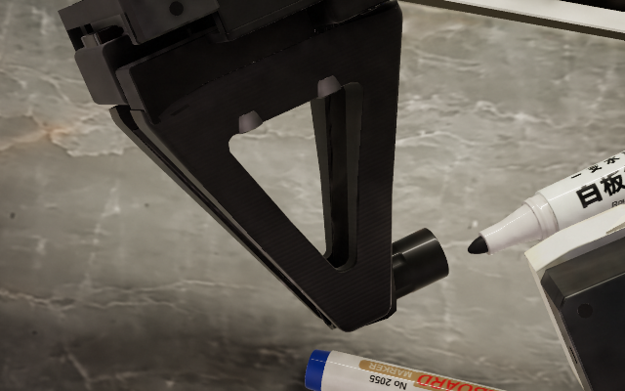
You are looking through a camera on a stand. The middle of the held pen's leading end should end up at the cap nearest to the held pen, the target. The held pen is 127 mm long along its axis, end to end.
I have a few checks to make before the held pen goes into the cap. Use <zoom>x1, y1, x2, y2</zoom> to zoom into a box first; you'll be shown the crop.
<zoom>370, 140, 560, 330</zoom>
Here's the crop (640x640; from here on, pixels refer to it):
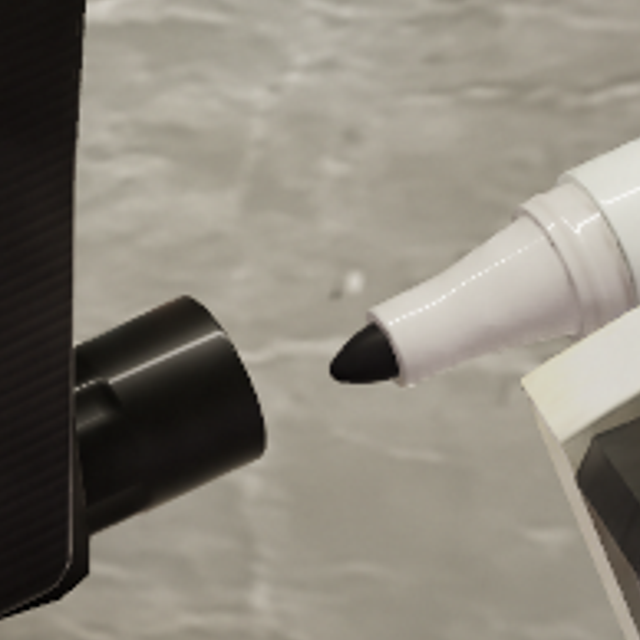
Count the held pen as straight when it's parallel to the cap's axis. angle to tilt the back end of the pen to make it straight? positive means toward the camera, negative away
-4°
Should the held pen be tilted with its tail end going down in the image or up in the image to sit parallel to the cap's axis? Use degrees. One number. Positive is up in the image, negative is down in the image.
1
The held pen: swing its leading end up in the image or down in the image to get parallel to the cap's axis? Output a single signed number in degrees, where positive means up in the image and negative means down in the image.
-1
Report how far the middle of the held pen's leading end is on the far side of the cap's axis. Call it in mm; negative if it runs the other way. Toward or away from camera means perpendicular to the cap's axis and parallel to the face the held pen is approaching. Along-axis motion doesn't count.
1
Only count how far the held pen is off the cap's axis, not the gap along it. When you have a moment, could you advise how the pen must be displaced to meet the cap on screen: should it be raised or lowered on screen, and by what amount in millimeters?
Raised, 4 mm
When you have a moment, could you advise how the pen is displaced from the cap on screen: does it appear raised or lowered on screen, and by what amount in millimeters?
Lowered, 4 mm
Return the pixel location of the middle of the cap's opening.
[221, 376]
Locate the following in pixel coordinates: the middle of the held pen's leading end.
[330, 374]
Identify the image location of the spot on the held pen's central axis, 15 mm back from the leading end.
[499, 297]
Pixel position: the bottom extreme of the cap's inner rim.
[256, 448]
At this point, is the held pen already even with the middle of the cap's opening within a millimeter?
no
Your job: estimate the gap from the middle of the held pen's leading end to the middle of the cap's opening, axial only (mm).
8
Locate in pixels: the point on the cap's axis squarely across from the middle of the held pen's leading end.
[314, 332]
